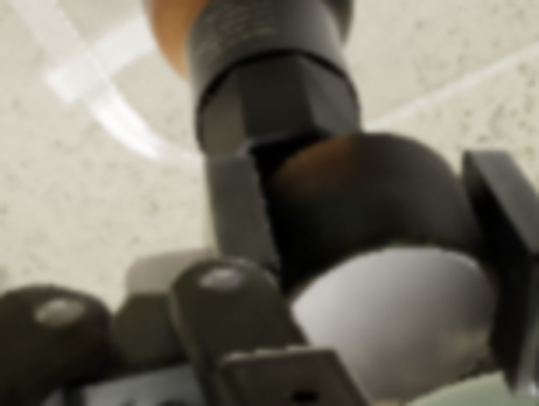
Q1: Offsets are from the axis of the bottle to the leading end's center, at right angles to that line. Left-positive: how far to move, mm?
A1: 8.9 mm
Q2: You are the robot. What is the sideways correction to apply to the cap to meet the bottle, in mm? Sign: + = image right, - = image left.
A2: -8.9 mm
